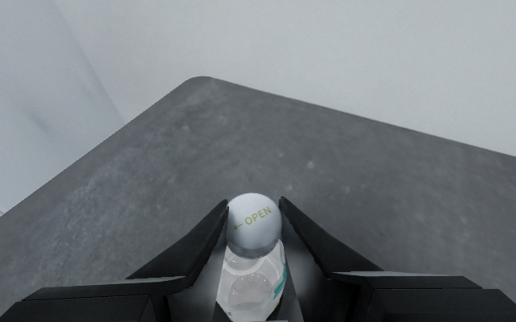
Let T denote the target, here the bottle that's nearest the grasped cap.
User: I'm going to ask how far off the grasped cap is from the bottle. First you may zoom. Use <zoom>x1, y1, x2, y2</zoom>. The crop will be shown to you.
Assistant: <zoom>190, 200, 300, 310</zoom>
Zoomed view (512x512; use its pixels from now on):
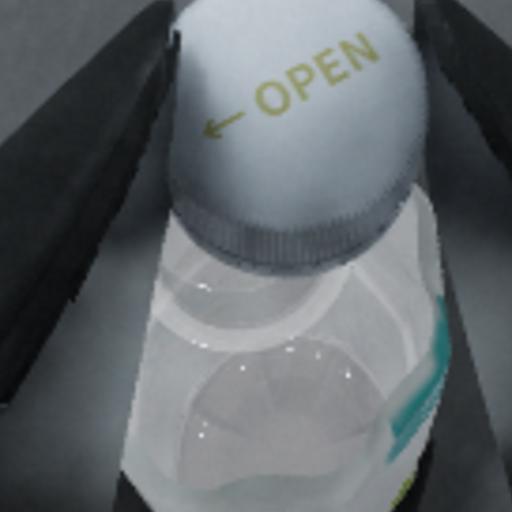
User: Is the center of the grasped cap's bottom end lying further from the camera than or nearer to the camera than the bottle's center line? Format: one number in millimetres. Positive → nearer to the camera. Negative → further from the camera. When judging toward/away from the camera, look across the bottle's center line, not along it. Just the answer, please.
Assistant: 2
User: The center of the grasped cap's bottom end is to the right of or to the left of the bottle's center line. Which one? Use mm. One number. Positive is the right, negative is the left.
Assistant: 7
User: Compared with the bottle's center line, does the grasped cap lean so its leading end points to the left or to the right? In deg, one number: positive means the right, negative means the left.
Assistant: -3
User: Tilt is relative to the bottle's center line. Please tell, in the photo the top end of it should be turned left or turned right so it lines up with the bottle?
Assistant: left
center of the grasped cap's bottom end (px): (286, 143)
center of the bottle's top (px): (235, 190)
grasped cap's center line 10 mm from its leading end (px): (287, 106)
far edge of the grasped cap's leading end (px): (266, 29)
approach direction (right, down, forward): [0.02, 0.65, 0.76]
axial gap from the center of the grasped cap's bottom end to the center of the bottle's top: 15 mm
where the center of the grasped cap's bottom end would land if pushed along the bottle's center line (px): (291, 191)
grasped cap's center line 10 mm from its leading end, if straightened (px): (282, 105)
